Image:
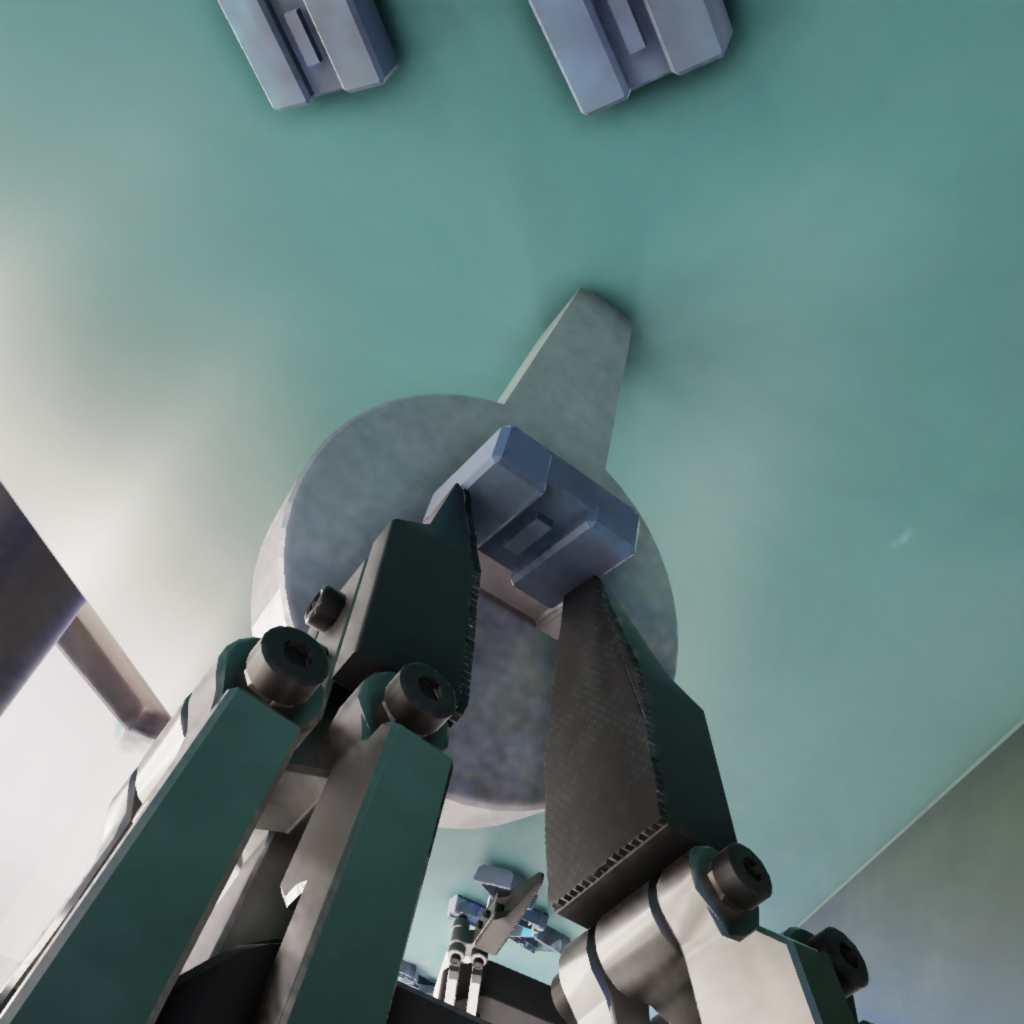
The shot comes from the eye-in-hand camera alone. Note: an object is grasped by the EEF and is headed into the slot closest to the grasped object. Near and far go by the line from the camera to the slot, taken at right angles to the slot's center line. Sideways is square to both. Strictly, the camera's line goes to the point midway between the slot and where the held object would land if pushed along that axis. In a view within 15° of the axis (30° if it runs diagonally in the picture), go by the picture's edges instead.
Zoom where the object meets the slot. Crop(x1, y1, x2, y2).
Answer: crop(360, 380, 660, 680)
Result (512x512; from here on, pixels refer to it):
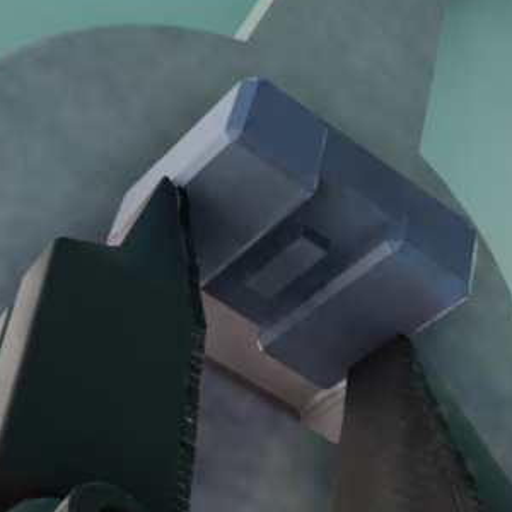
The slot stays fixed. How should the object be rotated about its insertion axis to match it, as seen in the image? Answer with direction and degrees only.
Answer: clockwise 2 degrees
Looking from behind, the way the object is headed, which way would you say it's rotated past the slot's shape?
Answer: Counterclockwise.
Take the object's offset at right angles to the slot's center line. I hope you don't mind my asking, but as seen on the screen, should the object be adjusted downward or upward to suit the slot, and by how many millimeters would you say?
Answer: Downward, 5 mm
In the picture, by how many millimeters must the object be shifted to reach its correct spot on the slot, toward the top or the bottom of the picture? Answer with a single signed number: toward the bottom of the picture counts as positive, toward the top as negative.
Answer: +5 mm
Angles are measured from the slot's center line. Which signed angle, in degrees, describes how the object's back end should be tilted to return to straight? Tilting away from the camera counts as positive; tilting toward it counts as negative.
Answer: -9°
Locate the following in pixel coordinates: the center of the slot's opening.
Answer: x=240, y=340
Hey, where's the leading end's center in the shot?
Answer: x=226, y=294
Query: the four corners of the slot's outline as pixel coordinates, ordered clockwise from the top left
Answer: x=138, y=232, x=368, y=369, x=343, y=448, x=102, y=308
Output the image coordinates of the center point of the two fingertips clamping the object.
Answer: x=269, y=269
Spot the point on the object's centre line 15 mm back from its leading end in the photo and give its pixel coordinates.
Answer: x=309, y=226
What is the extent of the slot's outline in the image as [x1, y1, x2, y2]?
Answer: [102, 232, 368, 448]
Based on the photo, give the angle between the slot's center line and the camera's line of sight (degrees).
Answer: 36
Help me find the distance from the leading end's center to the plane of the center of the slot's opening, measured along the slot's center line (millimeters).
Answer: 3
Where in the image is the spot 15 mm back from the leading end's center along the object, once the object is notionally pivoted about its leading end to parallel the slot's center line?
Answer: x=294, y=233
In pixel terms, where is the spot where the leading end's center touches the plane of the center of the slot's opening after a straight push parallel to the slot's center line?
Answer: x=213, y=305
